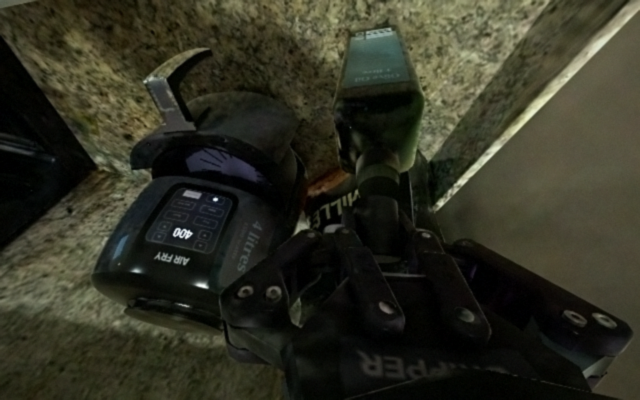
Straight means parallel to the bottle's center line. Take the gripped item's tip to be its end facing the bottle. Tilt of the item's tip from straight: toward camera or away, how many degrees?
Toward, 18.0°

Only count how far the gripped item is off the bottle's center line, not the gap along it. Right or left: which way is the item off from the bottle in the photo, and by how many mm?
Left, 3 mm

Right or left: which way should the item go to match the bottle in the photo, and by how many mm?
Right, 3 mm

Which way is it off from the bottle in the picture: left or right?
Left

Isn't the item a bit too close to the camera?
No

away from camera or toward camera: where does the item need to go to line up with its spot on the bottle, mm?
toward camera, 8 mm

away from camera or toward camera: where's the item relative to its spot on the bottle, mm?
away from camera, 8 mm
